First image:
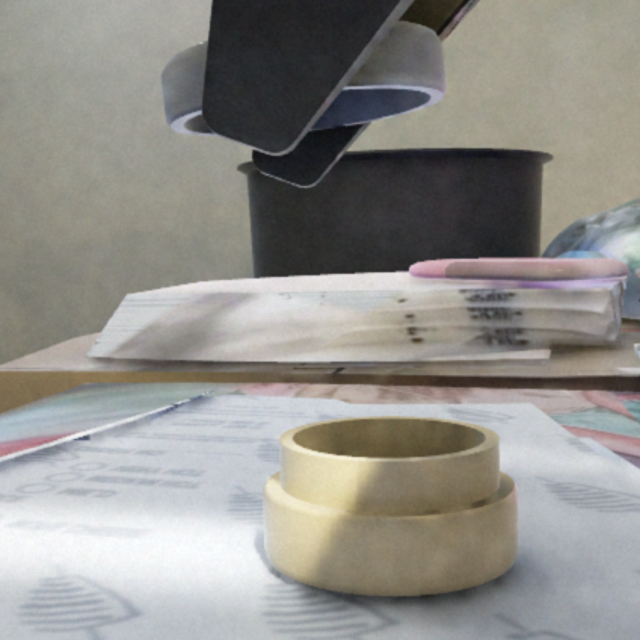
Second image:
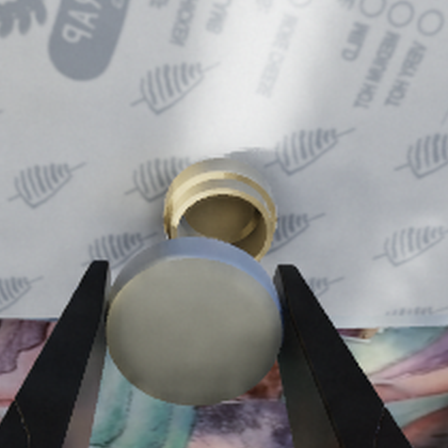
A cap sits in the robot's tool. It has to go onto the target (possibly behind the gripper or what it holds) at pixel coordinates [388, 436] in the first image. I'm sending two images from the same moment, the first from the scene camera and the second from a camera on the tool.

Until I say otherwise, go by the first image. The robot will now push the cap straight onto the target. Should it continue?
Not yet. Swing the cap's rear end 5.2° right, pivoting on its leading end. Move the cap 0.011 m right and 0.010 m away from the camera. Then guide it straight on.
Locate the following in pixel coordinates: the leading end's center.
x=307, y=113
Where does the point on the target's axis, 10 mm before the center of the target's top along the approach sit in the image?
x=387, y=371
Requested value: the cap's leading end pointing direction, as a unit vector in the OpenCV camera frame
[0.11, 0.99, 0.05]
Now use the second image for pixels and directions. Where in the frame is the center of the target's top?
x=221, y=233
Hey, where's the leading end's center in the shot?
x=192, y=311
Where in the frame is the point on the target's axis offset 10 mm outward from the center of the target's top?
x=223, y=252
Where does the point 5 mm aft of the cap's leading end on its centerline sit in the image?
x=193, y=326
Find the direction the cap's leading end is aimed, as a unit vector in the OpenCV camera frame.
[0.03, -0.29, 0.96]
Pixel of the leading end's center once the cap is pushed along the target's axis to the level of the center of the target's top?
x=191, y=204
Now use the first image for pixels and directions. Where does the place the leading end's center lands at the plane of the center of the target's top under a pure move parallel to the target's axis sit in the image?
x=314, y=451
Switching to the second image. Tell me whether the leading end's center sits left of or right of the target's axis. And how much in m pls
Left, 0.009 m
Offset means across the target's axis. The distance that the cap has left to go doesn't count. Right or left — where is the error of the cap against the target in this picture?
Left
